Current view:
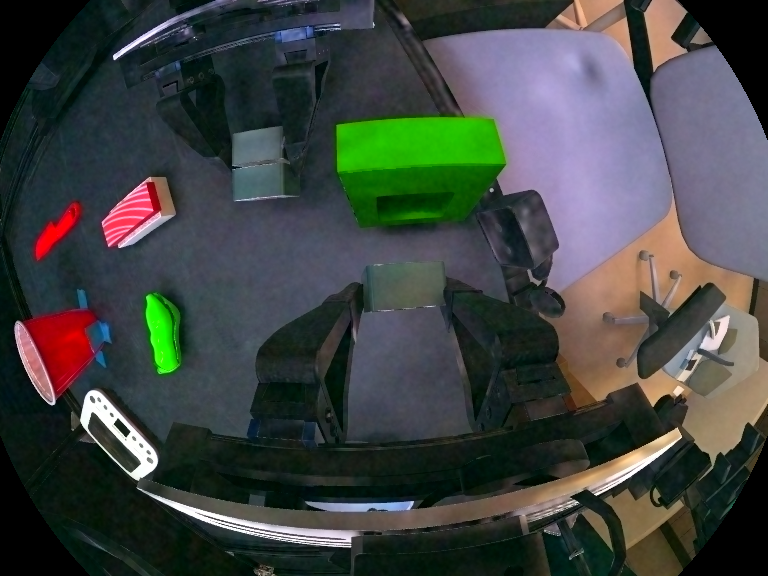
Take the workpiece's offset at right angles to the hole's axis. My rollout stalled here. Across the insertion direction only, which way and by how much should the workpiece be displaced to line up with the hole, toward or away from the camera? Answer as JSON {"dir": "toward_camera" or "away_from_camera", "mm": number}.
{"dir": "toward_camera", "mm": 2.5}
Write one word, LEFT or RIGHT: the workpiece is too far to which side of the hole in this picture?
LEFT
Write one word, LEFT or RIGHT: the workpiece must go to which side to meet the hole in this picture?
RIGHT
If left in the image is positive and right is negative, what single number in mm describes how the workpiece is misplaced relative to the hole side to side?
+10.5 mm
